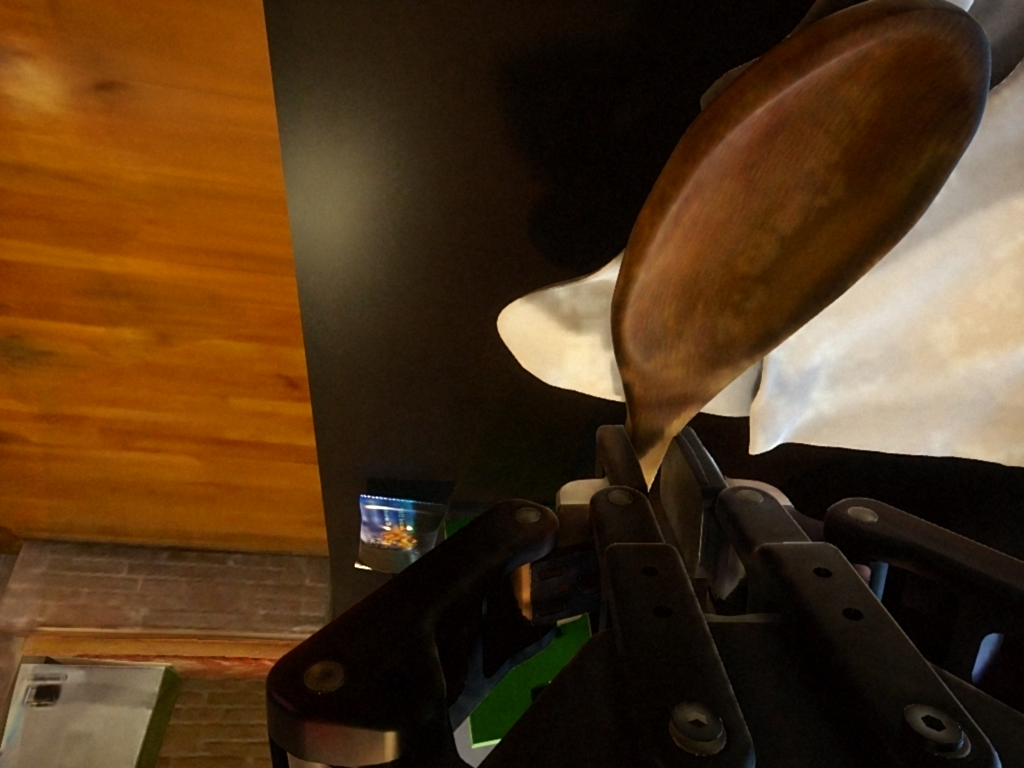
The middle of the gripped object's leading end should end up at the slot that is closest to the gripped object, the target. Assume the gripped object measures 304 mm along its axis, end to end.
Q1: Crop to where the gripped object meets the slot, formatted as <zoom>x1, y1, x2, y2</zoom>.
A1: <zoom>510, 560, 620, 670</zoom>
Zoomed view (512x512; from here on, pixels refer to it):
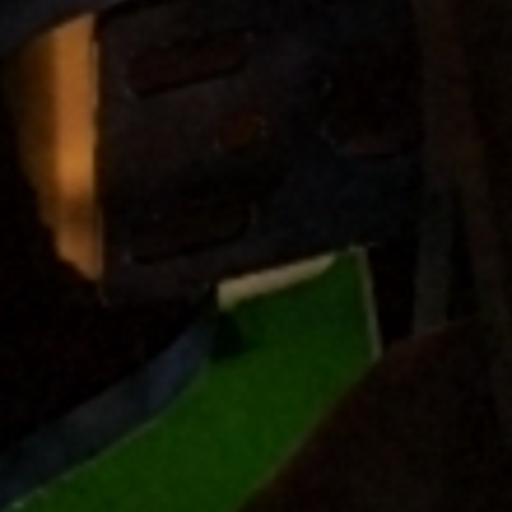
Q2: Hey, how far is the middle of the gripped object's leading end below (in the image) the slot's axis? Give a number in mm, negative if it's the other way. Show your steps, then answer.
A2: Leading end at [221, 269], slot at [154, 327]
Gap along the axis ≈ 5.1 mm
Pushed straight in, it lands at [215, 279]
Its miss has a component of 48.3 px up in the image
Scale that way ≈ 9.48 px/mm
Offset = 48.3 / 9.48 = 5.1 mm
Answer: -5.1
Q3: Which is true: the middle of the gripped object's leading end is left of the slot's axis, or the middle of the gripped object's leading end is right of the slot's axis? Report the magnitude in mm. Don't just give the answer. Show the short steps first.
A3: Leading end at [221, 269], slot at [154, 327]
Gap along the axis ≈ 5.1 mm
Pushed straight in, it lands at [215, 279]
Its miss has a component of 62.1 px right
Scale that way ≈ 9.02 px/mm
Offset = 62.1 / 9.02 = 6.9 mm
Answer: Right, 6.9 mm
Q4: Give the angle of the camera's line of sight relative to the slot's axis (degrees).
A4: 13 degrees
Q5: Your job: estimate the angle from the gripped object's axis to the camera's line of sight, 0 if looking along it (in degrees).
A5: 14 degrees
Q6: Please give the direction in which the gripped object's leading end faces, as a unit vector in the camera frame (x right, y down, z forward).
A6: [-0.06, 0.53, 0.84]
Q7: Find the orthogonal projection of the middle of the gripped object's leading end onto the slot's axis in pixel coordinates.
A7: [159, 317]
